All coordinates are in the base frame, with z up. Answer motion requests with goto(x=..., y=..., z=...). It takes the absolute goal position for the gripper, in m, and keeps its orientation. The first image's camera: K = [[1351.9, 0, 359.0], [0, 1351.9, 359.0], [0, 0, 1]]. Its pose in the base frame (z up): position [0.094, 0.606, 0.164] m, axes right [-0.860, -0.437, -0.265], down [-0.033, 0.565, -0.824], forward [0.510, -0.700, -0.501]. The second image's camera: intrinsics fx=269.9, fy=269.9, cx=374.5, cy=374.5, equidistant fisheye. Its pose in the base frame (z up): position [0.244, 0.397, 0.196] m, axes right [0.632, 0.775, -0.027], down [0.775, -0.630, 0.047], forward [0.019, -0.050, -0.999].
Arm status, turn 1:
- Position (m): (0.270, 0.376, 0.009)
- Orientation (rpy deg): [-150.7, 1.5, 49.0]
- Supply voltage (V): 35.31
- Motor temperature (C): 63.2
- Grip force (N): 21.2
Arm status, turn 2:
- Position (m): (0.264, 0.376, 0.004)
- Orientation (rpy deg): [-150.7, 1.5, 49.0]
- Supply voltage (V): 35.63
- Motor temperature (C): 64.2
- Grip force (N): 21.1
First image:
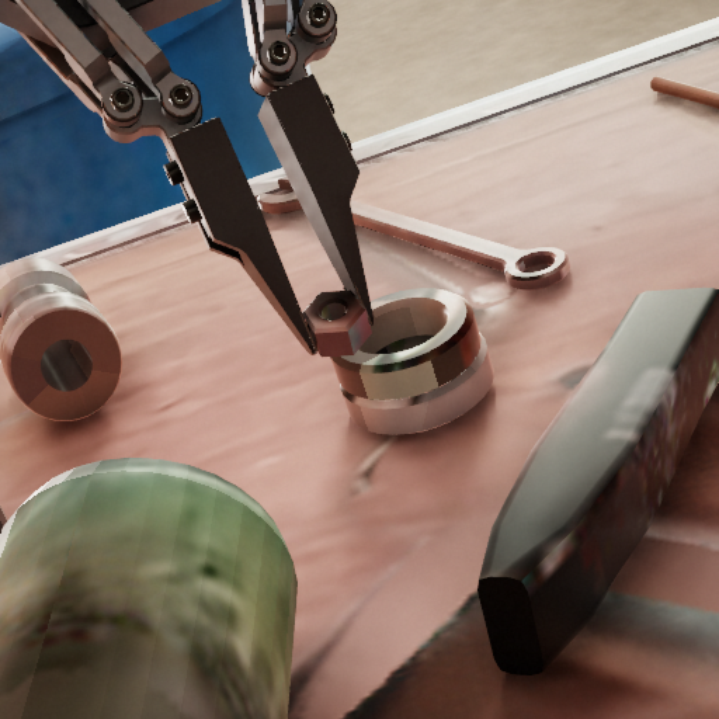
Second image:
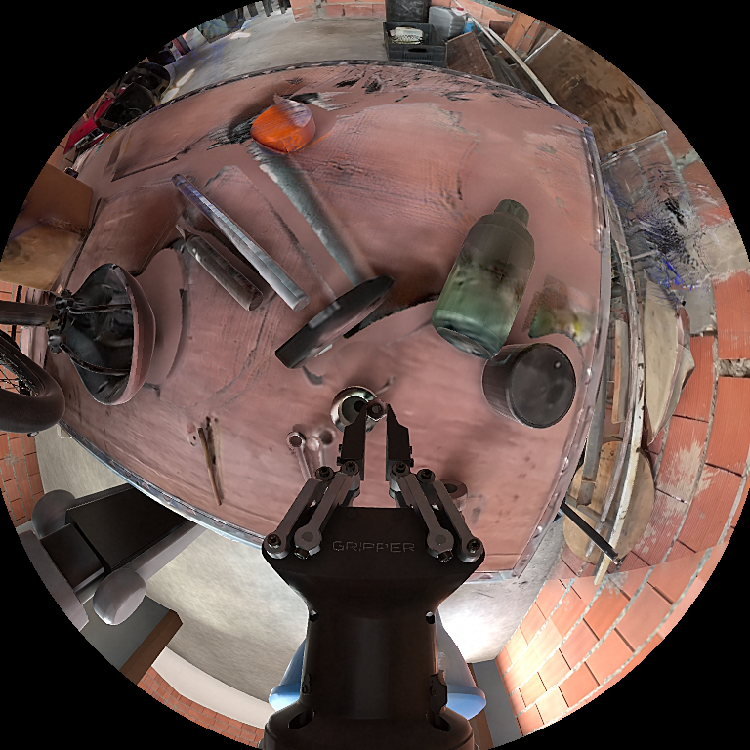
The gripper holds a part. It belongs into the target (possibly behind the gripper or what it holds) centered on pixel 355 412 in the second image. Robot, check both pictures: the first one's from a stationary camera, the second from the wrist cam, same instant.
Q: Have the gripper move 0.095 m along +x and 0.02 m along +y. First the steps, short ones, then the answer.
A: Now at (0.264, 0.376, 0.004)
Move by (0.095, 0.020, 0.000)
x: 0.264 + 0.095 = 0.359
y: 0.376 + 0.020 = 0.396
z: 0.004 + 0.000 = 0.004
Final answer: goto(x=0.359, y=0.396, z=0.004)

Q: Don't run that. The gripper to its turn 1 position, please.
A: goto(x=0.270, y=0.376, z=0.009)

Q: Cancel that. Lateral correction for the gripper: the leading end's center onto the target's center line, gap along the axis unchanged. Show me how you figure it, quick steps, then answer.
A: Now at (0.264, 0.376, 0.004)
Move by (-0.008, -0.014, 0.000)
x: 0.264 - 0.008 = 0.256
y: 0.376 - 0.014 = 0.362
z: 0.004 + 0.000 = 0.004
Final answer: goto(x=0.256, y=0.362, z=0.004)
